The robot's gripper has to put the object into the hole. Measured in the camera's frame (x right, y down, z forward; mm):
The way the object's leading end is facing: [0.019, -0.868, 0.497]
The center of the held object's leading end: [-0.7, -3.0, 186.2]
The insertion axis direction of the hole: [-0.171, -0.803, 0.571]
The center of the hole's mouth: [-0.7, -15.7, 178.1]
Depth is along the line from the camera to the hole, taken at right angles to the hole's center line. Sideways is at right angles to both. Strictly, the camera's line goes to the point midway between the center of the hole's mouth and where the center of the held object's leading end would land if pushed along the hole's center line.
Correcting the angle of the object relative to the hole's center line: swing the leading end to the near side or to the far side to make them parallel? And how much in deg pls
Far side, 4 deg
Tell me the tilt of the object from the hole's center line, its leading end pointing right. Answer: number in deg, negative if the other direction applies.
11
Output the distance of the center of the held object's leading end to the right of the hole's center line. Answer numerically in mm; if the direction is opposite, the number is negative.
-2.7
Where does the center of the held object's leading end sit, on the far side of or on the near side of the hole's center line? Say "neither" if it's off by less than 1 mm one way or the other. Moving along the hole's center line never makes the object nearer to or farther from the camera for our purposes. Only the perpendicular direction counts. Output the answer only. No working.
Far side
